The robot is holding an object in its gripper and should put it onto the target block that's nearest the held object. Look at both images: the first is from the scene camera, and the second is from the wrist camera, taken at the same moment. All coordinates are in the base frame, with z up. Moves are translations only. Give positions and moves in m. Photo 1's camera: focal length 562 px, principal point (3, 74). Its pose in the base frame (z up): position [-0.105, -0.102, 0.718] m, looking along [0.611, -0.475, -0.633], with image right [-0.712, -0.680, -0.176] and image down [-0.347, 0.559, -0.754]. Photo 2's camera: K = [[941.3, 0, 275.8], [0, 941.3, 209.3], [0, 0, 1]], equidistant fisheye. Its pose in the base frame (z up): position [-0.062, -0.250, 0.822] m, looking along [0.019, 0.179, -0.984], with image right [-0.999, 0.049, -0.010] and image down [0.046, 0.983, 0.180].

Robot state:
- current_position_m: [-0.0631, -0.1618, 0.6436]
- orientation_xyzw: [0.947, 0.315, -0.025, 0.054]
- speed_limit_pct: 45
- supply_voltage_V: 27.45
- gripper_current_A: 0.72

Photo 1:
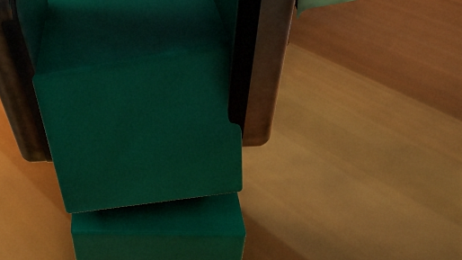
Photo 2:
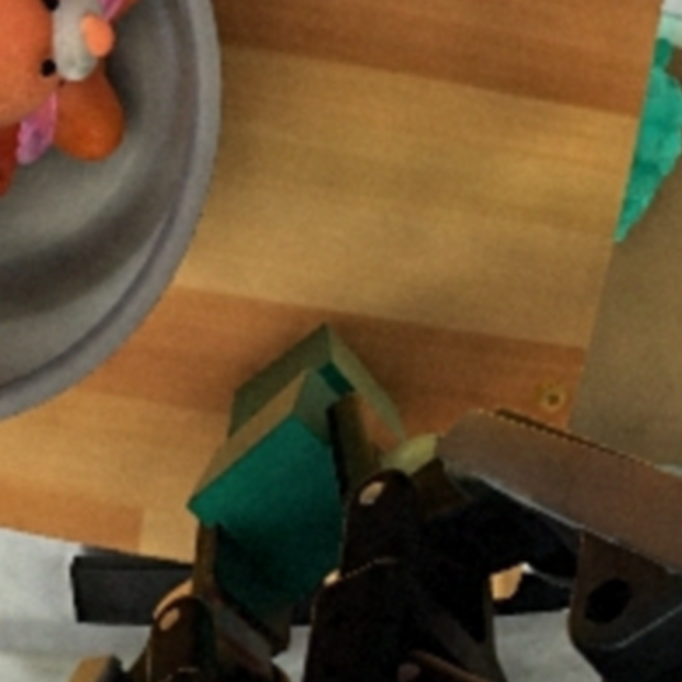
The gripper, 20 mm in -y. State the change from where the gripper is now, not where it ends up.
[0.0000, -0.0200, 0.0000]
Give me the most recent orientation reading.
[0.947, 0.315, -0.025, 0.054]
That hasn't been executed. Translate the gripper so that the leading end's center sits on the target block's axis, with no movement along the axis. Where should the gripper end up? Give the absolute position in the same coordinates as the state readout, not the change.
[-0.0656, -0.1616, 0.6436]
